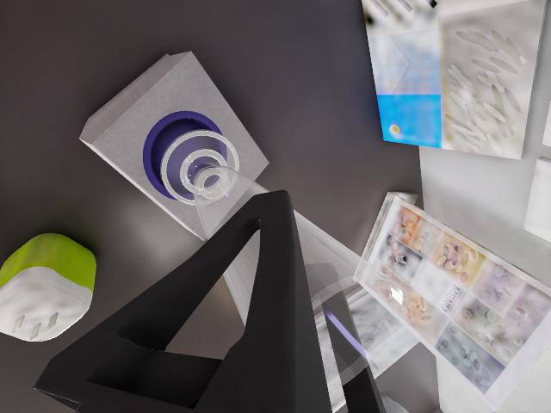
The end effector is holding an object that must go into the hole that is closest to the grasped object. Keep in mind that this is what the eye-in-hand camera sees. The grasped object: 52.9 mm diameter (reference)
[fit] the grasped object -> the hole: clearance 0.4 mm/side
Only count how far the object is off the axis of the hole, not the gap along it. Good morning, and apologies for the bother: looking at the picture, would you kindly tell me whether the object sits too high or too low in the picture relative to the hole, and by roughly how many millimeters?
Too low, by 4.7 mm
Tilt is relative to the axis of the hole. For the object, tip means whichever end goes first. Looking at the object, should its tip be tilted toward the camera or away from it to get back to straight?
toward
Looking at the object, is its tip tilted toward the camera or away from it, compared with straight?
away
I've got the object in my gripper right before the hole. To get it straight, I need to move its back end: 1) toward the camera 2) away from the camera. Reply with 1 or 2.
2
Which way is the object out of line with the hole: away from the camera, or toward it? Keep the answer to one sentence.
It is out of line away from the camera.
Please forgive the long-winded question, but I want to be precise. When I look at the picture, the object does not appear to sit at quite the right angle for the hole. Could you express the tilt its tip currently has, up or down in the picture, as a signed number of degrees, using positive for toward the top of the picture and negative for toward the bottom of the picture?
+13°
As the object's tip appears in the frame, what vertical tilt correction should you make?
Tip tilted down
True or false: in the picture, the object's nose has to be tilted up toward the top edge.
False
